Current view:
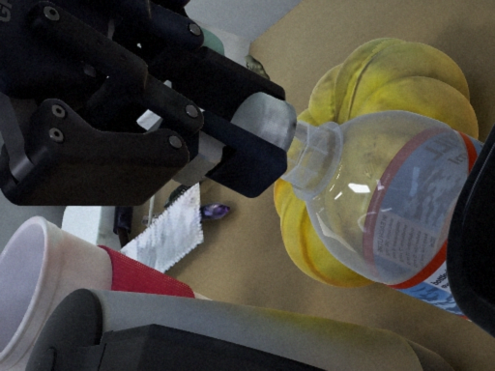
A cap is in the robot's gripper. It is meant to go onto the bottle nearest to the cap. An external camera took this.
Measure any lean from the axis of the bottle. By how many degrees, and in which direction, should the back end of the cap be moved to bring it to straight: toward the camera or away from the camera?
2°, away from the camera
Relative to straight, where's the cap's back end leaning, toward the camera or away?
It's leaning toward the camera.
